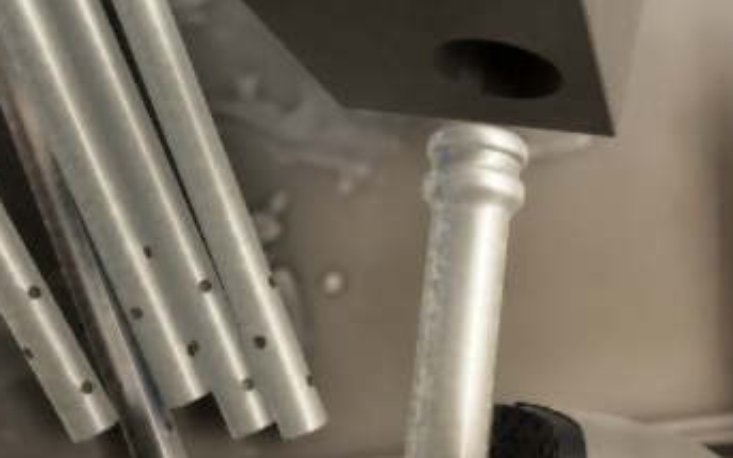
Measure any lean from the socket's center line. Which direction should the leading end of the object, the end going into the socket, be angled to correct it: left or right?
right
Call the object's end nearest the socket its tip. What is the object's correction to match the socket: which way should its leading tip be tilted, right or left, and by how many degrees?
Right, 6 degrees
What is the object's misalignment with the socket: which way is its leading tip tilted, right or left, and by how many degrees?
Left, 6 degrees
